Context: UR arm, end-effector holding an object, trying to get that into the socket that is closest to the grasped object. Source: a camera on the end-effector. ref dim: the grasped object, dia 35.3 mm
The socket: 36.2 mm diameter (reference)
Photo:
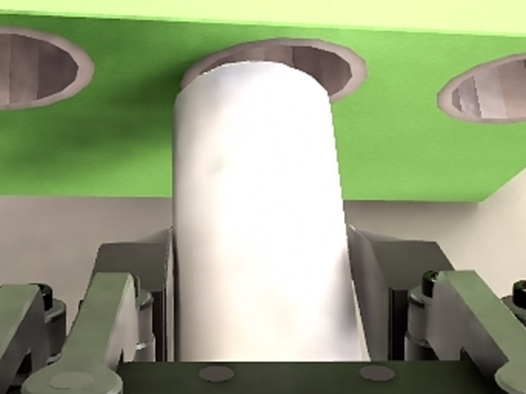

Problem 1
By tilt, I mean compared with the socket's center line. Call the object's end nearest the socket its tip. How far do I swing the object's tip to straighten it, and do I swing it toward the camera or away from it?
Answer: 11°, toward the camera

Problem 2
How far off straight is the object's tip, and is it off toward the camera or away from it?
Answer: 11°, away from the camera

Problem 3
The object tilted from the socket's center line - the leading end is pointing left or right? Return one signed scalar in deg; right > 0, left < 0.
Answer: 1

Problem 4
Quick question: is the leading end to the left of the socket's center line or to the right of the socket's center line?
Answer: Left

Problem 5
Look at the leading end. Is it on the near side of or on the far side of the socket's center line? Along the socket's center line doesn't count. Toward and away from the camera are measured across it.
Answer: Near side

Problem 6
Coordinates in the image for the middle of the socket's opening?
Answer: [273, 80]

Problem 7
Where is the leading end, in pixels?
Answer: [250, 102]

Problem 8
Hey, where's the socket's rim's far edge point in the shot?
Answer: [275, 111]

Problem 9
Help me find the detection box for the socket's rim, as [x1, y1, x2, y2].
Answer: [195, 44, 352, 111]

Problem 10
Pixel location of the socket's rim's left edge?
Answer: [195, 87]

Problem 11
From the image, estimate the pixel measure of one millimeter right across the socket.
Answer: 4.3

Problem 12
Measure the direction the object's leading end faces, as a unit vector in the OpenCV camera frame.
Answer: [-0.02, -0.76, 0.65]

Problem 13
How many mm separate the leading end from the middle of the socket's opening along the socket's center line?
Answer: 7.4 mm

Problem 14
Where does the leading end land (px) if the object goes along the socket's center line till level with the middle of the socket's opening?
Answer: [247, 73]
